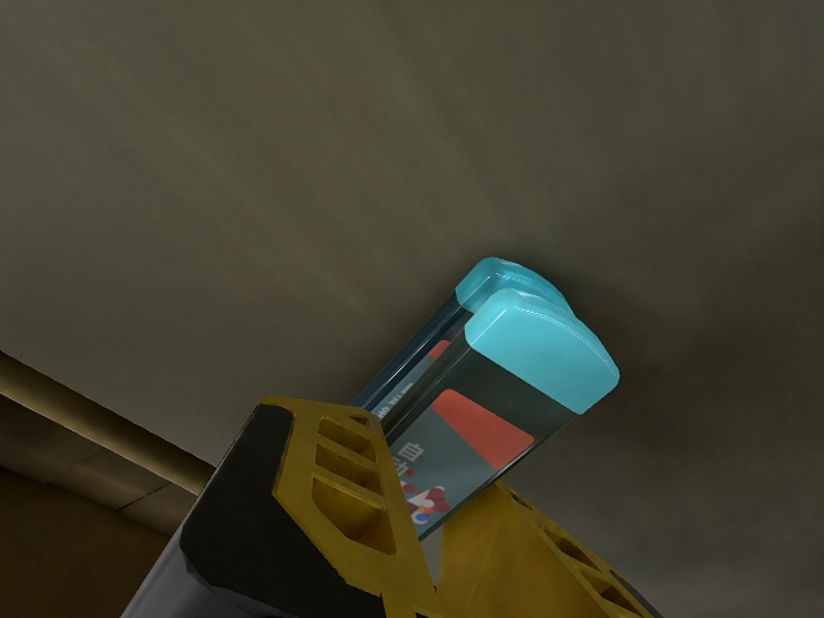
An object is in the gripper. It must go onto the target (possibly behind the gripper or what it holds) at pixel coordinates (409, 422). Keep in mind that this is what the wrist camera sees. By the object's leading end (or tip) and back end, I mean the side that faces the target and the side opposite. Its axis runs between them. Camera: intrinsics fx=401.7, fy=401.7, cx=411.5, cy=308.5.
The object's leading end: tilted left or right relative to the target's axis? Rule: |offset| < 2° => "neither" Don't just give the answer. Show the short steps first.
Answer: Leading end at (409, 464)
10 mm back along its center line: (407, 499)
If it were straight, that would be at (410, 502)
The difference has a component of 3.0 px left
At about 4.18 px/mm, that's 3.0 / 4.18 = 0.7 mm
Its back end leans asin(0.7 / 10) = 4° that way, so its leading end points right
So: Right
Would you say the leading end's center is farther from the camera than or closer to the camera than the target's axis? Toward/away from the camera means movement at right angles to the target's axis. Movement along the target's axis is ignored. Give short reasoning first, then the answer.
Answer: Leading end at (409, 464), target at (409, 422)
Gap along the axis ≈ 16.2 mm
Pushed straight on, it lands at (408, 414)
Its miss has a component of 8.4 px closer to the camera
Scale that way ≈ 2.14 px/mm
Offset = 8.4 / 2.14 = 3.9 mm
So: Closer
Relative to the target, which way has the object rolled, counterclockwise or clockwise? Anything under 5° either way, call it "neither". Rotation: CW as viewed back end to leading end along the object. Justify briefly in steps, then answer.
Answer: Across its leading end, its midline runs from (359, 438) to (456, 489)
Matched to the target, that would run from (359, 438) to (456, 489)
So it's rolled about 0°
So: neither
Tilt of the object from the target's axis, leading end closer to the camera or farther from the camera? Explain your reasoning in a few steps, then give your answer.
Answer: If it were straight, the object would be seen about 58° from end-on
It's seen about 50° from end-on
Its back end leans 58 - 50 = 8° closer to the camera, so its leading end points farther from the camera
So: Farther
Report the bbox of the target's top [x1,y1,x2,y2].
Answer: [291, 275, 576, 511]
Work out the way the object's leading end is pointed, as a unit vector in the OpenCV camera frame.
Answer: [0.04, -0.48, 0.88]
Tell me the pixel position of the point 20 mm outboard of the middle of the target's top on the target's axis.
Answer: (411, 486)
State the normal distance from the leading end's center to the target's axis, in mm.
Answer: 3.9 mm
